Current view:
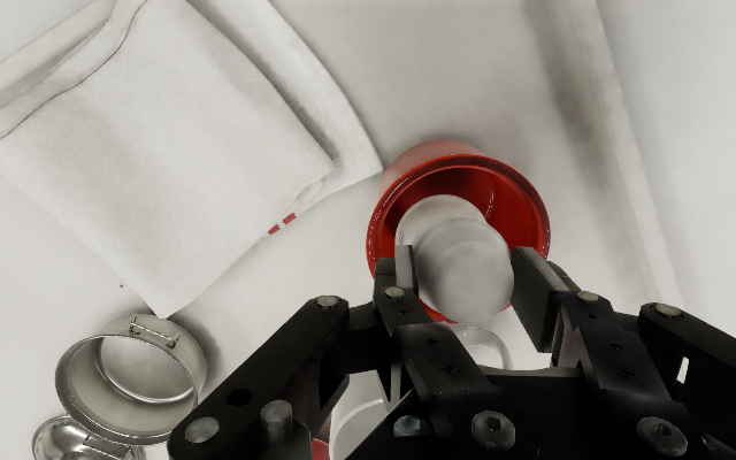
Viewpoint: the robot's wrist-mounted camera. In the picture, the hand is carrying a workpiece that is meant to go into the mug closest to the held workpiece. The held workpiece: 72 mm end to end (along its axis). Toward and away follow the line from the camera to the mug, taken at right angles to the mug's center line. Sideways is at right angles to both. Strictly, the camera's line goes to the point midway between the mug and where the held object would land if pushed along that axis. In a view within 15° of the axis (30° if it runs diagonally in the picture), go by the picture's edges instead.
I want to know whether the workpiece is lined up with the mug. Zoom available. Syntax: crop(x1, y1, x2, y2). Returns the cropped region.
crop(240, 60, 610, 430)
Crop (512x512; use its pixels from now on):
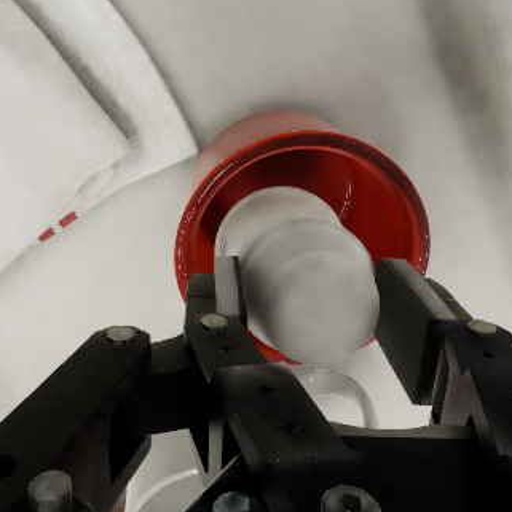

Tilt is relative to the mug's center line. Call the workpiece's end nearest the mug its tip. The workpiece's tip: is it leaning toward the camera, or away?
away

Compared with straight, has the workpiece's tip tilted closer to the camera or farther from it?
Farther from the camera.

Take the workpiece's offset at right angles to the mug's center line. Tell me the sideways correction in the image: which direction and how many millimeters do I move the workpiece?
Right, 6 mm

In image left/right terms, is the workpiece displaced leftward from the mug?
Yes

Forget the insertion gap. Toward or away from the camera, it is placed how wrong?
Too much toward the camera

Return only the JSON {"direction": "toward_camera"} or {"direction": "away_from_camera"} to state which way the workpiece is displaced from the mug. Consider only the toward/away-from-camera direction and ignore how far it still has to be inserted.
{"direction": "toward_camera"}

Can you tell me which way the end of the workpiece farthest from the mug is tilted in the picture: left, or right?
Right

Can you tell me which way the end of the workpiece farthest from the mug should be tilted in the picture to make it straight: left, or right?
Left
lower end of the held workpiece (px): [279, 250]
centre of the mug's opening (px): [300, 258]
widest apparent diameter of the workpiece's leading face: 131 px
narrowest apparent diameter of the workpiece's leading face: 126 px
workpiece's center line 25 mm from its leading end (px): [291, 267]
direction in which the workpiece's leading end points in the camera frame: [0.02, -0.18, 0.98]
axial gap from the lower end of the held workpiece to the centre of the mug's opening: 4 mm
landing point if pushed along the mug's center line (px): [277, 245]
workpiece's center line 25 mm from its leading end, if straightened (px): [291, 282]
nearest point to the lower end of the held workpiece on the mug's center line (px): [302, 263]
